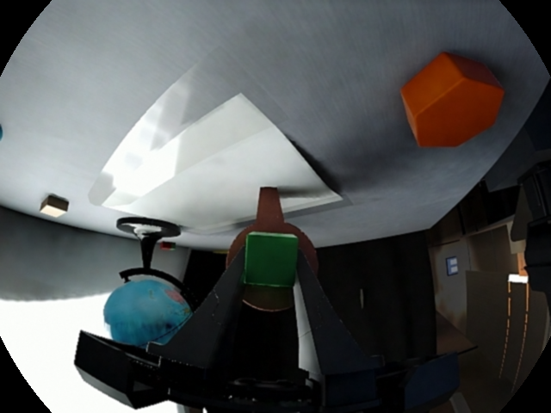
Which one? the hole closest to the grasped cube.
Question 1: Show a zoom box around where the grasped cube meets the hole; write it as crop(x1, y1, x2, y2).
crop(220, 200, 340, 320)
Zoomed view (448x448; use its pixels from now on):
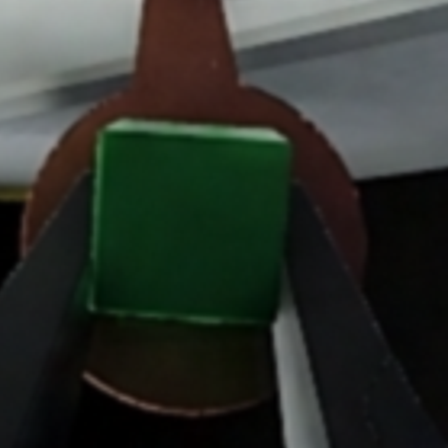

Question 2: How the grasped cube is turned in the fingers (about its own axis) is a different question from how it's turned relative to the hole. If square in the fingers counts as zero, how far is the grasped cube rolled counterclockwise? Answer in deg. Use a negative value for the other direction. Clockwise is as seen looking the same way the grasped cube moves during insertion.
-0.8

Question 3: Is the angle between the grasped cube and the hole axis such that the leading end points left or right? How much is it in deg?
right, 0.6°

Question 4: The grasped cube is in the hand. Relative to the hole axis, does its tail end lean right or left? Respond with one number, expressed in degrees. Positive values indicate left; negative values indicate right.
0.6

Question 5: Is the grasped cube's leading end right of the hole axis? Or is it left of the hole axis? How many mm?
left, 0.3 mm

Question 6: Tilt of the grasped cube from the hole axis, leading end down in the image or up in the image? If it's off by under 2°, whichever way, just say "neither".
up

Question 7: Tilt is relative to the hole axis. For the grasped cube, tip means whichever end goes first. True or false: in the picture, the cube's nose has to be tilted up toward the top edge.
False

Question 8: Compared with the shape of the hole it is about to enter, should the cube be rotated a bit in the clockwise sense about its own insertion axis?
No

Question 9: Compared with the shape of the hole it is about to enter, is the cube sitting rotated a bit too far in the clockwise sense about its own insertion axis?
Yes

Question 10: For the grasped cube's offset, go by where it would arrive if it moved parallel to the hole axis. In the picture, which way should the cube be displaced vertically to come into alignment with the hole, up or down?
Down

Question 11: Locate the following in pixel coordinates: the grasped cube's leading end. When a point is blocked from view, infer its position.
(192, 201)

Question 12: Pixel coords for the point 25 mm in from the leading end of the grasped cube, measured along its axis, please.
(189, 227)

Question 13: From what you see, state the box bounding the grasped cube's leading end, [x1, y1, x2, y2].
[110, 119, 275, 279]

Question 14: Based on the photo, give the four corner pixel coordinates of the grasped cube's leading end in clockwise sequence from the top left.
(119, 119), (275, 129), (263, 279), (110, 269)

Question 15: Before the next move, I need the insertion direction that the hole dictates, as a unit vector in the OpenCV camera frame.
[-0.01, 0.30, 0.95]

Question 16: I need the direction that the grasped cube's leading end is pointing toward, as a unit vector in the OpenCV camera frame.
[0.00, 0.07, 1.00]

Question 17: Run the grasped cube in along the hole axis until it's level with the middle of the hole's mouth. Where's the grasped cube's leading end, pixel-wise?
(192, 204)
